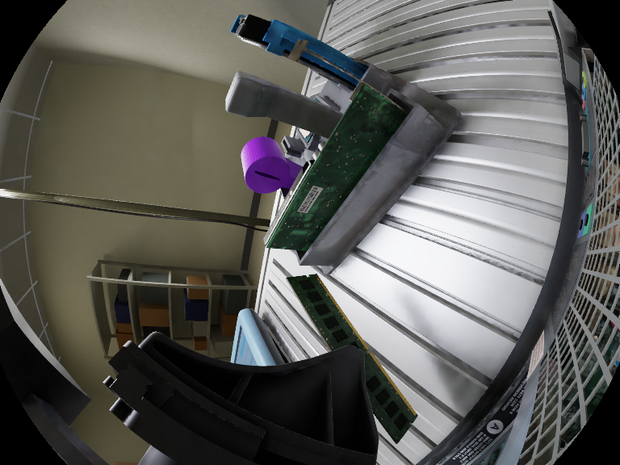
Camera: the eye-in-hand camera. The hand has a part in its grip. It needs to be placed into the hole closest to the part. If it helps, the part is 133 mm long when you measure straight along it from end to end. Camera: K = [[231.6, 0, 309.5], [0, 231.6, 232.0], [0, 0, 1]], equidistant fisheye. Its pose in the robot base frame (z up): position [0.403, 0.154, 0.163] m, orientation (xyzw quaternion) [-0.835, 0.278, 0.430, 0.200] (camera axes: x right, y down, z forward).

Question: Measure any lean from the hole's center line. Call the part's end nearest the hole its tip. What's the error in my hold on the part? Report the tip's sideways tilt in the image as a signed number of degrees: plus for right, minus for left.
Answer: -12°
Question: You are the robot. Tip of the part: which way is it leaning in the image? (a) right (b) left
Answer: b
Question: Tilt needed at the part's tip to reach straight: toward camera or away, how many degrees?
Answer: Away, 2°
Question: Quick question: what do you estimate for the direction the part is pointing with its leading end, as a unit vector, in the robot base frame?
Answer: [-0.14, 0.97, 0.19]
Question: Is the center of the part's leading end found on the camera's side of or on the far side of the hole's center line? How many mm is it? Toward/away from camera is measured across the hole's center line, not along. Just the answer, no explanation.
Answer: Far side, 0.3 mm
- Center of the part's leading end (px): [302, 276]
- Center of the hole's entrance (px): [267, 175]
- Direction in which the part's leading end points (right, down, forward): [-0.50, -0.68, 0.54]
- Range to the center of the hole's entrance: 25.7 cm
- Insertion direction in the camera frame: [-0.31, -0.74, 0.60]
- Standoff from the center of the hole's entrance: 127.3 mm
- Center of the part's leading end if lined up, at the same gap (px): [300, 276]
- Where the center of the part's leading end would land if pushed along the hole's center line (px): [268, 175]
